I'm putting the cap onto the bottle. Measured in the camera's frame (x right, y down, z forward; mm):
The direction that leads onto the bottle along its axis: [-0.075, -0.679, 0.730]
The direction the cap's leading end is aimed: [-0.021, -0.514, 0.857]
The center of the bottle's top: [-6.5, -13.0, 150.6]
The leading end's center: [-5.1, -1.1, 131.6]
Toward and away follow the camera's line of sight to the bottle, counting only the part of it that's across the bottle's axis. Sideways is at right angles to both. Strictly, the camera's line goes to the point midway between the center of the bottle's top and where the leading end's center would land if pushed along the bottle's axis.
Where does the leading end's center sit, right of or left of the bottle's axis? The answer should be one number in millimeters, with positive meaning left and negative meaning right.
0.1
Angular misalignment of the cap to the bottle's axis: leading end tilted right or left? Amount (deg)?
Right, 3 deg
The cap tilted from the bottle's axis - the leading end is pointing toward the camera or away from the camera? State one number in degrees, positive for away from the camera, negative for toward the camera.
12
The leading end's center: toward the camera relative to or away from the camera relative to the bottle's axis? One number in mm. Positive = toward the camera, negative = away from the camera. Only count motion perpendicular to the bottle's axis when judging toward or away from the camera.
4.2
